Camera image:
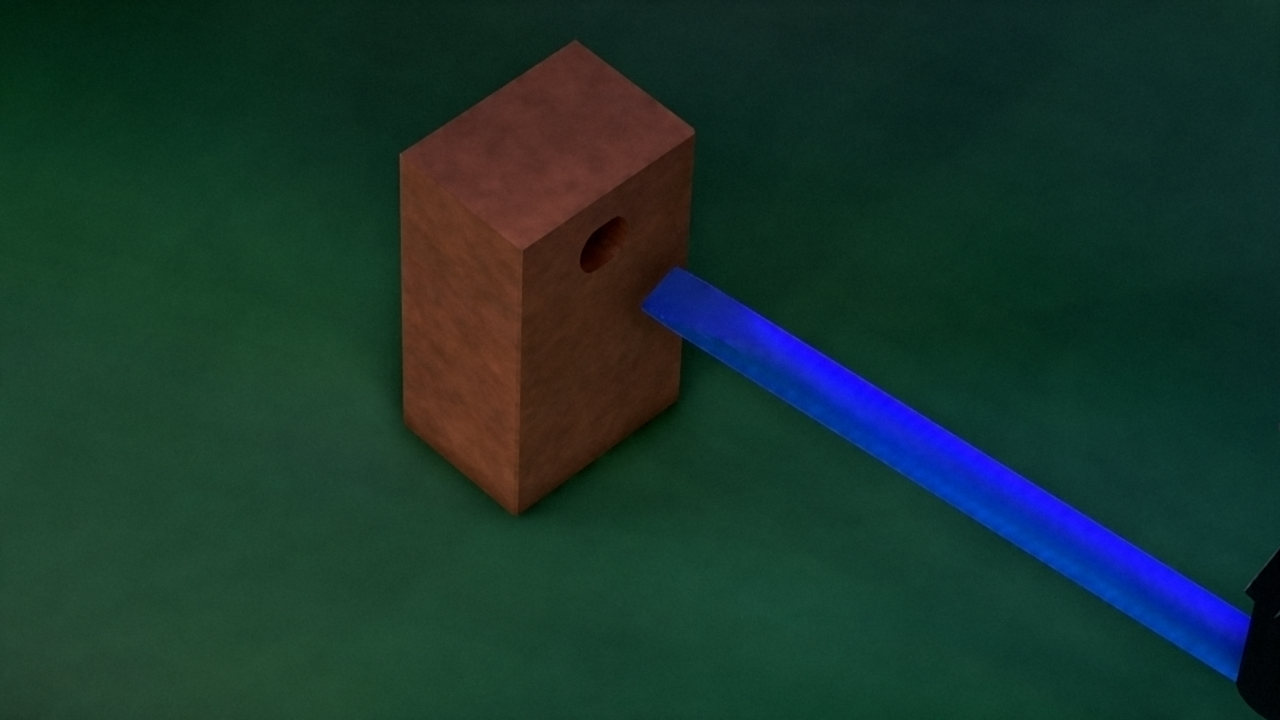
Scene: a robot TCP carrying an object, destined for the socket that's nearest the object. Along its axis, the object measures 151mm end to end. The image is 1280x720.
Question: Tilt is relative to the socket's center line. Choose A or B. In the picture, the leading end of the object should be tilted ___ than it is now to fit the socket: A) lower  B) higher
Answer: B
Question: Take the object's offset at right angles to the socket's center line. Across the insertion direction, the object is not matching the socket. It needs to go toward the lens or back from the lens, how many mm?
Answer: Toward the lens, 7.6 mm.
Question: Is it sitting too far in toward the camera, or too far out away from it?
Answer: Too far out away from it
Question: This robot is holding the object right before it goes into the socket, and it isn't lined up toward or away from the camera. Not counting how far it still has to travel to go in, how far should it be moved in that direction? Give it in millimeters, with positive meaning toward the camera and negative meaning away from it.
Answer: +7.6 mm
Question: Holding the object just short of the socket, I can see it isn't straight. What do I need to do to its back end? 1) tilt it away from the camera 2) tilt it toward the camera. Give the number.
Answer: 2
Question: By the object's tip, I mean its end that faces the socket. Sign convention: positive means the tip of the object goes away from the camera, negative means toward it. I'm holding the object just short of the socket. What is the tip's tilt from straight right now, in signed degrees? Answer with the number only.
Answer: -3
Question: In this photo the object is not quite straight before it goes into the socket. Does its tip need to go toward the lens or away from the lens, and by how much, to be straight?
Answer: Away from the lens, 3°
